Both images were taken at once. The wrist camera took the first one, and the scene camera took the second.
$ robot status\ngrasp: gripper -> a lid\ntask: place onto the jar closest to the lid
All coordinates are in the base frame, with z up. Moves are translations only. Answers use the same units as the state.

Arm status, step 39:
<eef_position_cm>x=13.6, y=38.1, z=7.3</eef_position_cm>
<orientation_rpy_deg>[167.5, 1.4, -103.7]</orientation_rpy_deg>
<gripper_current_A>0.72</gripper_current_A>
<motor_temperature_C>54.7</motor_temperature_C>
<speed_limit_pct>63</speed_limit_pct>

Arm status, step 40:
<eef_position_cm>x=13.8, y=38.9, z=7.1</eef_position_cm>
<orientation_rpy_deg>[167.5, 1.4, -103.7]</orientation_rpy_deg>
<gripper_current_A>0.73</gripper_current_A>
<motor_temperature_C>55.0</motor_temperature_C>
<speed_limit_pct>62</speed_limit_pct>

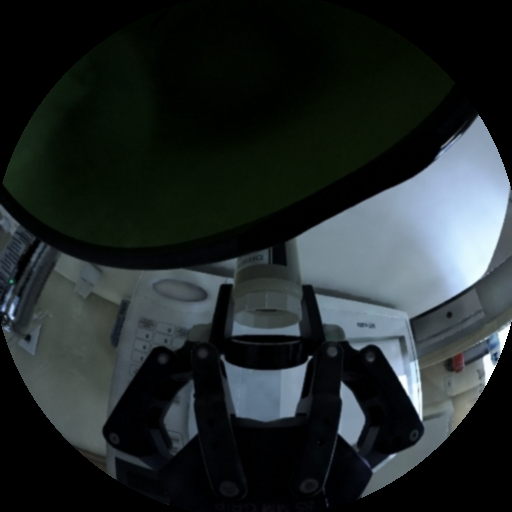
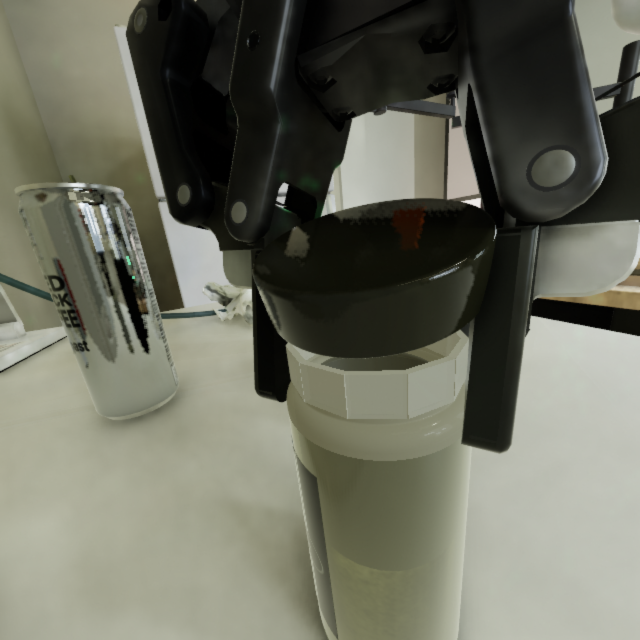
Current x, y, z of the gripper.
x=13.8, y=38.9, z=7.1

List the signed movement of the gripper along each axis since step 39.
x=0.2, y=0.8, z=-0.2

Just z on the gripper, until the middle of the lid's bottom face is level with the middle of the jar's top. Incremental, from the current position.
x=0.0, y=0.0, z=-1.1
